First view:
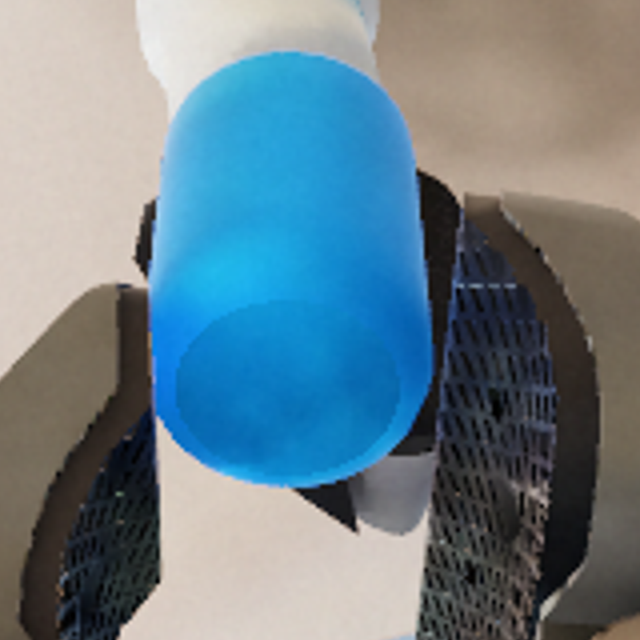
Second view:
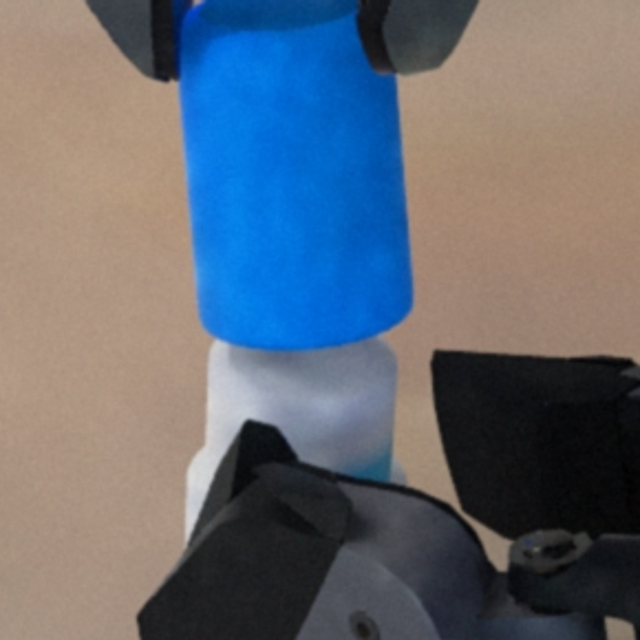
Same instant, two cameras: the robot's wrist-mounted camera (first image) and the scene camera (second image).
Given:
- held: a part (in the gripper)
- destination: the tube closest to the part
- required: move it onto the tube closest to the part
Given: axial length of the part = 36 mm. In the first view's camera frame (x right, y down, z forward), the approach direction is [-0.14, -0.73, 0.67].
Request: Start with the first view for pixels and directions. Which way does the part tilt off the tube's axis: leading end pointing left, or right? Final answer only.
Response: Right
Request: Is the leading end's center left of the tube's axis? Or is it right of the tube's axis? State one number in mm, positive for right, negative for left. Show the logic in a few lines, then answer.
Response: Leading end at [288, 163], tube at [280, 124]
Gap along the axis ≈ 6.0 mm
Pushed straight on, it lands at [281, 126]
Its miss has a component of 0.3 px right
Scale that way ≈ 9.92 px/mm
Offset = 0.3 / 9.92 = 0.0 mm
=> 0.0
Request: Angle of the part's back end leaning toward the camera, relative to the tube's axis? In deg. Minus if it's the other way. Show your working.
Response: If it were straight, the part would be seen about 40° from end-on
It's seen about 30° from end-on
Its back end leans 40 - 30 = 10° toward the camera, so its leading end points away from the camera
=> 10
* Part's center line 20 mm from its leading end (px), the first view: [287, 279]
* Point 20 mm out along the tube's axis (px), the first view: [307, 257]
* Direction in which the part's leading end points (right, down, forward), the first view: [-0.01, -0.63, 0.78]
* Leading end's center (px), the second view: [306, 309]
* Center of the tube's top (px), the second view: [303, 353]
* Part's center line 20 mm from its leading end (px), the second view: [292, 143]
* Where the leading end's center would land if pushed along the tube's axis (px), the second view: [304, 354]
